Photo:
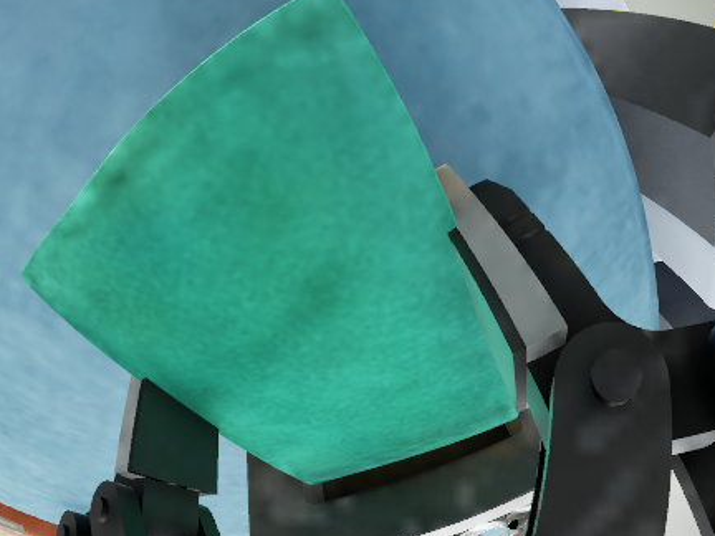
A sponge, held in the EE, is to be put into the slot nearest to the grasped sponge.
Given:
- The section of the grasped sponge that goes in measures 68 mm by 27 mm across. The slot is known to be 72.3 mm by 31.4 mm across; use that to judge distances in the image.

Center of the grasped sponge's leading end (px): (401, 423)
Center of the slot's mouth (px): (401, 432)
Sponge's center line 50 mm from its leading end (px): (314, 327)
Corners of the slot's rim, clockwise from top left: (295, 426), (484, 356), (524, 430), (305, 506)
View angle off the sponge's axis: 32 deg
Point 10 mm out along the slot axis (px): (395, 419)
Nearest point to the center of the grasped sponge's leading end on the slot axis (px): (398, 424)
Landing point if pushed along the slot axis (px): (404, 431)
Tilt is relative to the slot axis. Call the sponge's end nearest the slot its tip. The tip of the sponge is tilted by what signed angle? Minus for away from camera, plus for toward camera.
+3°
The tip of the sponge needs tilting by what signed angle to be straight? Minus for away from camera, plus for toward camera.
-3°
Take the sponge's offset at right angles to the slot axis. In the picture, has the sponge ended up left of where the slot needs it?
No
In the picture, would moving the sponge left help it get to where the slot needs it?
Yes
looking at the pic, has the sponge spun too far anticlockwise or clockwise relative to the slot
clockwise
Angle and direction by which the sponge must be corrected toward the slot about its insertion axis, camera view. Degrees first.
6° counterclockwise
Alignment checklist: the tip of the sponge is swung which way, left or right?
right
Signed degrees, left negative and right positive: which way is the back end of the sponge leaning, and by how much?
-9°
